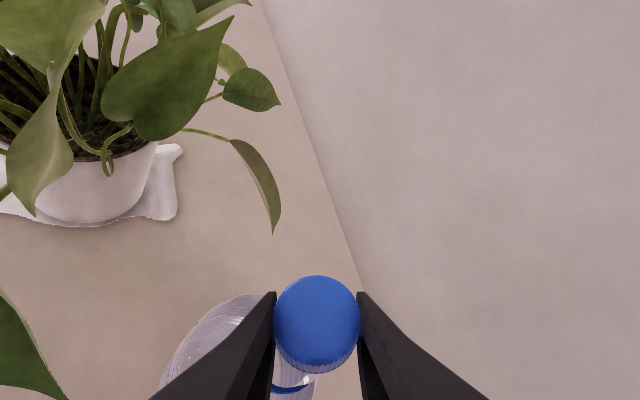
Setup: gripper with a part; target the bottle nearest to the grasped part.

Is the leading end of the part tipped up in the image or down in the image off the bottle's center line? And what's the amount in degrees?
Down, 12°

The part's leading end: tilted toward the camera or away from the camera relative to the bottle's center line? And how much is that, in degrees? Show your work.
Leading end at [316, 326]
10 mm back along its center line: [316, 318]
If it were straight, that would be at [329, 319]
The difference has a component of 10.1 px toward the camera
At about 2.62 px/mm, that's 10.1 / 2.62 = 3.9 mm
Its tail end leans asin(3.9 / 10) = 23° that way, so its leading end points away from the camera
Answer: Away, 23°

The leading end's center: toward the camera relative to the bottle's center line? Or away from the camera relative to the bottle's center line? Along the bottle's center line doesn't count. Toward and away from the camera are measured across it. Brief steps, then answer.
Leading end at [316, 326], bottle at [299, 343]
Gap along the axis ≈ 8.6 mm
Pushed straight on, it lands at [305, 331]
Its miss has a component of 10.2 px away from the camera
Scale that way ≈ 2.48 px/mm
Offset = 10.2 / 2.48 = 4.1 mm
Answer: Away

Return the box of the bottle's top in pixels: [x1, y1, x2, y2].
[265, 307, 330, 384]

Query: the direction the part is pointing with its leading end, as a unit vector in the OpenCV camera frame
[-0.03, 0.60, 0.80]

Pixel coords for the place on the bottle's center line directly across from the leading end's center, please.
[309, 339]
